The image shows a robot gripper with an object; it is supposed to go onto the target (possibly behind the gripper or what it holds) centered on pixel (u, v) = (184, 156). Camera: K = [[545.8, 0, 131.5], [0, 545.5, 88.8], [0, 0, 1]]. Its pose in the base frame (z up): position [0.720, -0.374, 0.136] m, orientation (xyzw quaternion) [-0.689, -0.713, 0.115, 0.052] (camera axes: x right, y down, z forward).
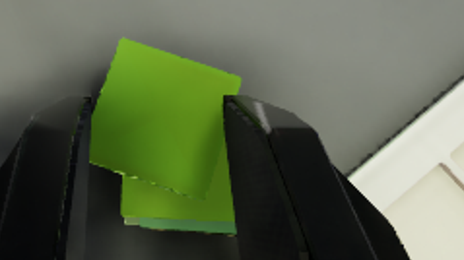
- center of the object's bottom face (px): (160, 119)
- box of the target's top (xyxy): [119, 93, 248, 223]
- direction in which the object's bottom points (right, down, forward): [-0.03, 0.23, 0.97]
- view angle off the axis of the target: 7 degrees
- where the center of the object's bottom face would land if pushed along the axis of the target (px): (161, 124)

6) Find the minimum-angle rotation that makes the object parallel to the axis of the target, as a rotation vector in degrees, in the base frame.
[7, 0, 0]

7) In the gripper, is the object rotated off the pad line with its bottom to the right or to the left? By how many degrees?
Unclear from this view: somewhere between 25 degrees left and 5 degrees right. A closer look or another angle would help.

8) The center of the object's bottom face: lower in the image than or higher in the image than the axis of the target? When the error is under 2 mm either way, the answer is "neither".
higher

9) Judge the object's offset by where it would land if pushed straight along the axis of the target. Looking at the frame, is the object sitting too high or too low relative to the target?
Too high

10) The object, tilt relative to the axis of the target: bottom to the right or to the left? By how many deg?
Can't tell exactly from this view: probably between 11 degrees left and 19 degrees right. I'd look again from closer, or from another side.

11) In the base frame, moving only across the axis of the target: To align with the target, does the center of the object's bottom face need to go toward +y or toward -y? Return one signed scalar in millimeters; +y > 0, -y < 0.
+5

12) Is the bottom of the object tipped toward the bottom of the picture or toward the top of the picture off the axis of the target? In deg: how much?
Can't tell exactly from this view: somewhere between 23 degrees up and 7 degrees down. I'd look again from closer, or from another side.

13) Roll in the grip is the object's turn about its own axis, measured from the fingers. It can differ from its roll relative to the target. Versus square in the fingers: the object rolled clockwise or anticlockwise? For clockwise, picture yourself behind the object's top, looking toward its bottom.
clockwise

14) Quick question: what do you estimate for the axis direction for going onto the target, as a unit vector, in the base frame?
[0.00, 0.00, -1.00]

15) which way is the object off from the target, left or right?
left

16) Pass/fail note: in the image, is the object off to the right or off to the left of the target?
Off to the left

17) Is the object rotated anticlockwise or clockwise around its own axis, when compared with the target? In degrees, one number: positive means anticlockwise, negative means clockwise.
-16

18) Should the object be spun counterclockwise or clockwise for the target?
Counterclockwise
